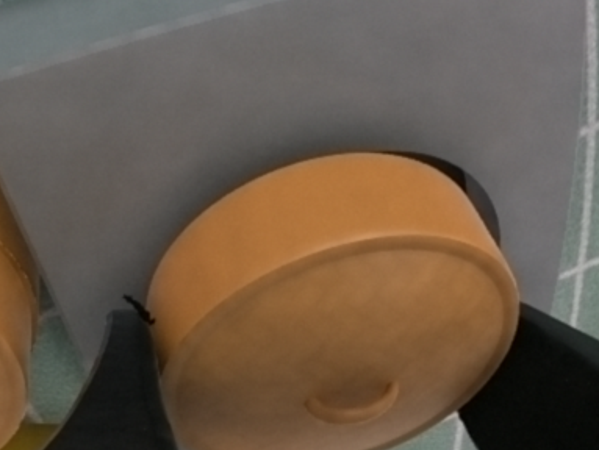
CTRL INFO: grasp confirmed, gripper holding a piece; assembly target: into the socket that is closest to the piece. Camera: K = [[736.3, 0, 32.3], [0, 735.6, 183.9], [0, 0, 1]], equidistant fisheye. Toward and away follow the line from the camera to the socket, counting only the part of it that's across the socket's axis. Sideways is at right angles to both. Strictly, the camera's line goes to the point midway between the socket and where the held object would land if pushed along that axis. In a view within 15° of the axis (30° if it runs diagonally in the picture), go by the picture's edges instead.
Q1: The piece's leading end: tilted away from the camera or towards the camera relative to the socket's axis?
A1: Towards
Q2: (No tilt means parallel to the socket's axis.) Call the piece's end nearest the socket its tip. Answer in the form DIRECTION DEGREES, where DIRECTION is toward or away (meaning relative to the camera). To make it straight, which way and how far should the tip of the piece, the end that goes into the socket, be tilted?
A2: away 3
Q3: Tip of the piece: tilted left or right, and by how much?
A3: Right by 2°
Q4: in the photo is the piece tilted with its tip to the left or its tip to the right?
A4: right
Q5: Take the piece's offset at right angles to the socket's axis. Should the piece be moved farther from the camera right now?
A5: Yes
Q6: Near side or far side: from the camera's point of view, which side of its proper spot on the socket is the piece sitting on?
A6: Near side
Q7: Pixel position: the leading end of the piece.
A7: (319, 295)
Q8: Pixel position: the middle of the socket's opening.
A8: (351, 294)
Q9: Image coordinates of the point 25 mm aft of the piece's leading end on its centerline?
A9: (357, 414)
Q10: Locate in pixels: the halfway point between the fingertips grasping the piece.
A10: (311, 342)
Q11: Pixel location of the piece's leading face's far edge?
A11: (356, 381)
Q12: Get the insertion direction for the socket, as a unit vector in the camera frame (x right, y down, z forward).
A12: [0.02, -0.57, 0.82]
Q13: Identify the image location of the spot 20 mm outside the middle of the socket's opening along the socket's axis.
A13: (384, 375)
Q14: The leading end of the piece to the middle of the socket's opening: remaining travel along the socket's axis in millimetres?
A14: 5.1 mm
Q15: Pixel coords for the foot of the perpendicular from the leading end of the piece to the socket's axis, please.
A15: (359, 313)
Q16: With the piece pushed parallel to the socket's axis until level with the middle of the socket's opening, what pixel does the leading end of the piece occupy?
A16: (312, 276)
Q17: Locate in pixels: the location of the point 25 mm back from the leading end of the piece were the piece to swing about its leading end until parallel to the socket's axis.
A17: (360, 408)
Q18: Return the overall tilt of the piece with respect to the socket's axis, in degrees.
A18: 4°
